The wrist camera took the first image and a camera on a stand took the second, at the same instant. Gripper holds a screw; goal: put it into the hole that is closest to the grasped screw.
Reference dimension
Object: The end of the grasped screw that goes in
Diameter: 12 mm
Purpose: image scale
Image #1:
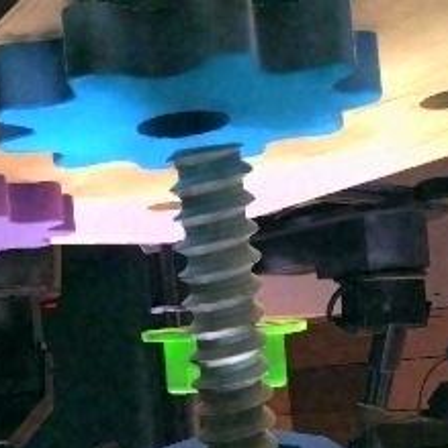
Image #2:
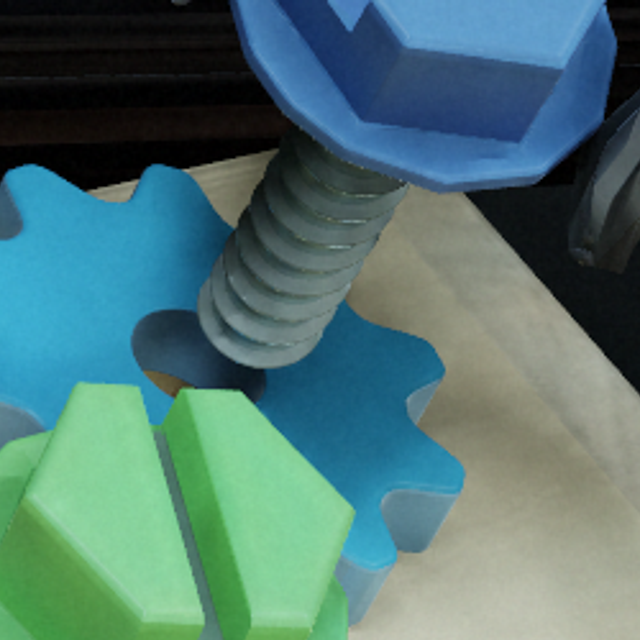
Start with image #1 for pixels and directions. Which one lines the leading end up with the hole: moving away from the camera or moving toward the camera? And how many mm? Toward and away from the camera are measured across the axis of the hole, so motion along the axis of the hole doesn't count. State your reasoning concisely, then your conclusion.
Image #1: leading end at (203, 146), hole at (183, 125)
Image #2: leading end at (247, 325), hole at (199, 359)
Let g be the gap along the axis, d the offset away from image #1's camera, and s the offset to the right in image #1
s ≈ 2.5 mm
In image #1 it looks 3.0 mm out along the axis: 0.97 g + 0.26 d = 3.0
In image #2 it looks 4.9 mm out along the axis: 0.78 g - 0.62 d + 0.01 s = 4.9
Solving: g = 3.9 mm, d = -3.0 mm
=> Away, 3.0 mm
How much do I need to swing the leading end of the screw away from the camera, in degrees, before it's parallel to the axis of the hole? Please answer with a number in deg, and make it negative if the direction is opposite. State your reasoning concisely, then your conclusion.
If it were straight, the screw would be seen about 76° from end-on
It's seen about 91° from end-on
Its back end leans 91 - 76 = 15° away from the camera, so its leading end points toward the camera
=> +15
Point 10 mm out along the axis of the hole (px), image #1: (190, 196)
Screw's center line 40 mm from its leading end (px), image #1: (232, 423)
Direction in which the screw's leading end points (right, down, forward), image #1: [-0.12, -0.96, -0.24]
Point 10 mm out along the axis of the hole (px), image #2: (239, 282)
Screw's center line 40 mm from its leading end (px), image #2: (389, 72)
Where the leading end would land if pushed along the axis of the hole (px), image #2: (231, 354)
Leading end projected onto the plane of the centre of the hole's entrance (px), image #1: (200, 117)
